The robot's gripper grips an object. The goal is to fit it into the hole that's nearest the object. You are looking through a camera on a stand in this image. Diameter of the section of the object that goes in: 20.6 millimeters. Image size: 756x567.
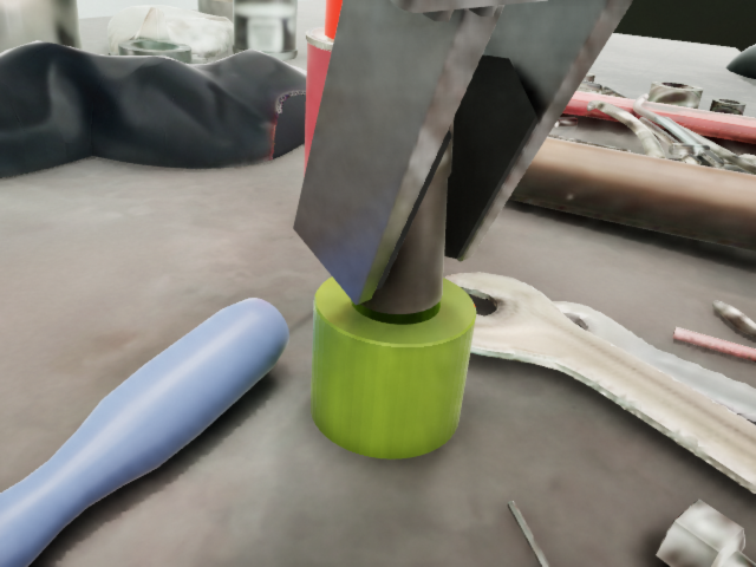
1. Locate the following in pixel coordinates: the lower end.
(398, 292)
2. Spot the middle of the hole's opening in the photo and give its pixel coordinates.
(395, 300)
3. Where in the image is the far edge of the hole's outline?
(397, 280)
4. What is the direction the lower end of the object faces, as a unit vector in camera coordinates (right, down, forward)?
[0.00, 0.90, 0.44]
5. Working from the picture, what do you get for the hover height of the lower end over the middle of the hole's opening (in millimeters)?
3.9 mm
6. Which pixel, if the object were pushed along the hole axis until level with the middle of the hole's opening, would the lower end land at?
(396, 307)
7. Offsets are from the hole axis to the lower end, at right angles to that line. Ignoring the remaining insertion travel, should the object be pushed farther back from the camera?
Yes.
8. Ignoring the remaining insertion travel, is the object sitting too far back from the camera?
No.
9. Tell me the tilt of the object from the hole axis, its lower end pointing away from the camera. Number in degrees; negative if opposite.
-1
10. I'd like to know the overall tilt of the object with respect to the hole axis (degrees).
5°
